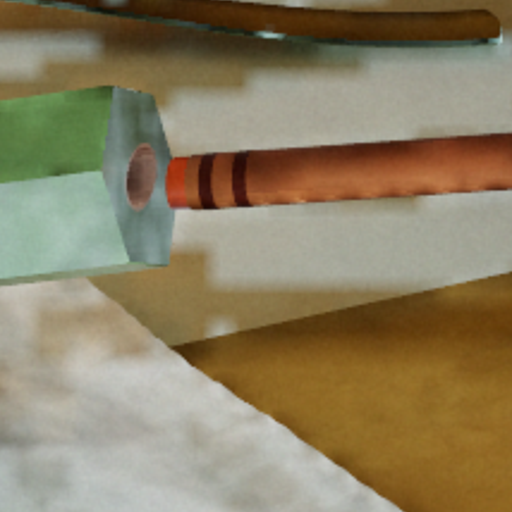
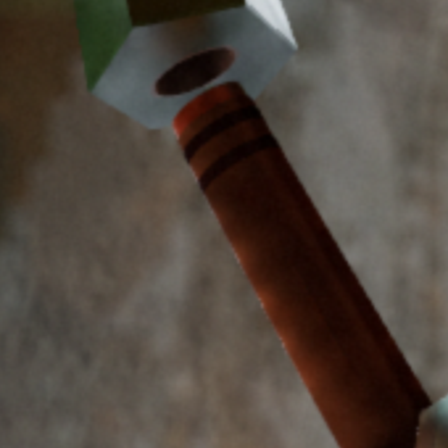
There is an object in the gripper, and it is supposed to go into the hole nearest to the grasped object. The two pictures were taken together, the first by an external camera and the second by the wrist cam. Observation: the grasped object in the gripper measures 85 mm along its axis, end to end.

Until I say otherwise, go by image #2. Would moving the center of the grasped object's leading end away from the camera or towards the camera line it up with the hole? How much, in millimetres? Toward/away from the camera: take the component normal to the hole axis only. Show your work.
Image #2: leading end at (204, 103), hole at (194, 72)
Image #1: leading end at (170, 184), hole at (141, 176)
Let g be the gap along the axis, d the offset away from image #2's camera, and s the offset to the right in image #2
s ≈ 0.3 mm
In image #2 it looks 4.5 mm out along the axis: 0.83 g + 0.56 d = 4.5
In image #1 it looks 1.6 mm across the axis (down is positive): 1.0 d + 0.01 s = 1.6
Solving: g = 4.3 mm, d = 1.6 mm
Final answer: 1.6 mm towards

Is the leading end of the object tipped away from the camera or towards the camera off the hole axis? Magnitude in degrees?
3° towards

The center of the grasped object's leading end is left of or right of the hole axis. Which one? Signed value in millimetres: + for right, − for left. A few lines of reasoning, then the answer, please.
Leading end at (204, 103), hole at (194, 72)
Gap along the axis ≈ 4.3 mm
Pushed straight in, it lands at (198, 78)
Its miss has a component of 2.0 px right
Scale that way ≈ 7.07 px/mm
Offset = 2.0 / 7.07 = 0.3 mm
Final answer: 0.3

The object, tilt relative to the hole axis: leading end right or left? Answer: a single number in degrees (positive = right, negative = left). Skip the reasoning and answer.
-12

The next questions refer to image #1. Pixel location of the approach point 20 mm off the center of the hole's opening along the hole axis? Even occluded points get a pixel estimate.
(268, 160)

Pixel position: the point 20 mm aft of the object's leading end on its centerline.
(306, 174)

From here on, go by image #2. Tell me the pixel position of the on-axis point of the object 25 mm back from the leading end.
(286, 253)

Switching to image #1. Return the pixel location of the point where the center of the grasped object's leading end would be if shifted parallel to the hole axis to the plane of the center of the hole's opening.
(143, 187)

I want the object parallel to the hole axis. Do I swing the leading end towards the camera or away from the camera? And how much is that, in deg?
12° away

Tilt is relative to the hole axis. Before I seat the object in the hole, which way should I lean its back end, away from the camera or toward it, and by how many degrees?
Toward the camera, by 12 degrees.
